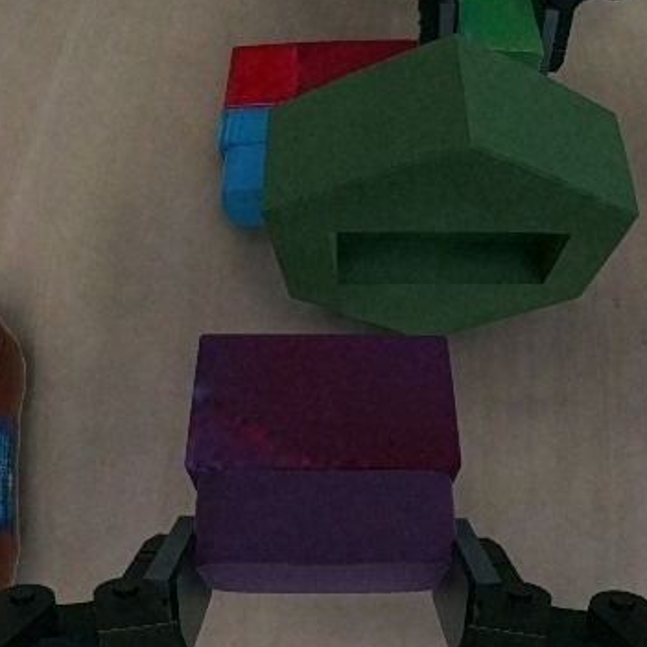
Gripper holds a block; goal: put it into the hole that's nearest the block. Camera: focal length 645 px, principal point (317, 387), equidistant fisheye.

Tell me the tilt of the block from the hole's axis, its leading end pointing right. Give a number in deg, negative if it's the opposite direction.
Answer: -3
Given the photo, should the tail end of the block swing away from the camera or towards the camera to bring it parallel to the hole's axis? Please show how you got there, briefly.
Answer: If it were straight, the block would be seen about 74° from end-on
It's seen about 57° from end-on
Its tail end leans 74 - 57 = 17° towards the camera, so its leading end points away from the camera
Final answer: away
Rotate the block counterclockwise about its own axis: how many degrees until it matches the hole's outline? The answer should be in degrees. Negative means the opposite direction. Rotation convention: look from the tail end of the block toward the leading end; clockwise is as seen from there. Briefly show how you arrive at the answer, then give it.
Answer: Across its leading end, its midline runs from (208, 366) to (438, 366)
Matched to the hole, that would run from (210, 371) to (439, 361)
So it's rolled about 5° clockwise
Final answer: 5
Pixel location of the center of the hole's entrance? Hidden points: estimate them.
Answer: (446, 259)
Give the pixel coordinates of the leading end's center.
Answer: (323, 366)
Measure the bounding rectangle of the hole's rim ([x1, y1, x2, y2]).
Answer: [328, 232, 572, 284]
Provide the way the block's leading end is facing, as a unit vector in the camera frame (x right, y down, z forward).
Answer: [0.00, -0.86, 0.51]
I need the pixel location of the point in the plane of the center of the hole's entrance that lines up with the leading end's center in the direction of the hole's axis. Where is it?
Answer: (324, 259)
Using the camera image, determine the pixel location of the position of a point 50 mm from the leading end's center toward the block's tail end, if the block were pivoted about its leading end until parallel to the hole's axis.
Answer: (320, 556)
